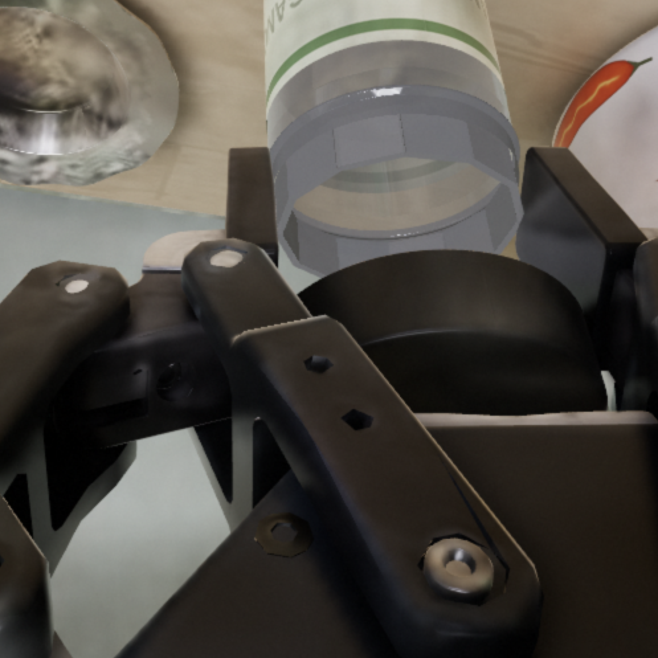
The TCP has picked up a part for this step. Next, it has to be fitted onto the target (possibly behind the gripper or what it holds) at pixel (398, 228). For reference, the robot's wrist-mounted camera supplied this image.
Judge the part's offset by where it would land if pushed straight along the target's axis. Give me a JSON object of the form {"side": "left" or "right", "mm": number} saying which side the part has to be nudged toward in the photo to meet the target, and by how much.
{"side": "left", "mm": 0.7}

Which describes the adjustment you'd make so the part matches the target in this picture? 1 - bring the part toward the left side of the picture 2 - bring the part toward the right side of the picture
1

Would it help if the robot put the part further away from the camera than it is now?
Yes

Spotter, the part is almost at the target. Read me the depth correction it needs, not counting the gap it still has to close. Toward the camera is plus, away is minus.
-5.9 mm

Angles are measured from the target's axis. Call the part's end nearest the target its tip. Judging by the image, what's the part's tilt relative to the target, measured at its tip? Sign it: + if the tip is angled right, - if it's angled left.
-2°

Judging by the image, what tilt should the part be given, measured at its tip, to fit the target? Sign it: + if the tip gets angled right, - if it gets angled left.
2°

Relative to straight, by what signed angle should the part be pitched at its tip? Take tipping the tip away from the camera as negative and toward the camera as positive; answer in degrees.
+7°

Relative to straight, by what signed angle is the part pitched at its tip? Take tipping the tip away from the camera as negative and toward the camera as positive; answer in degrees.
-7°

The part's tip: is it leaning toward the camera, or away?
away
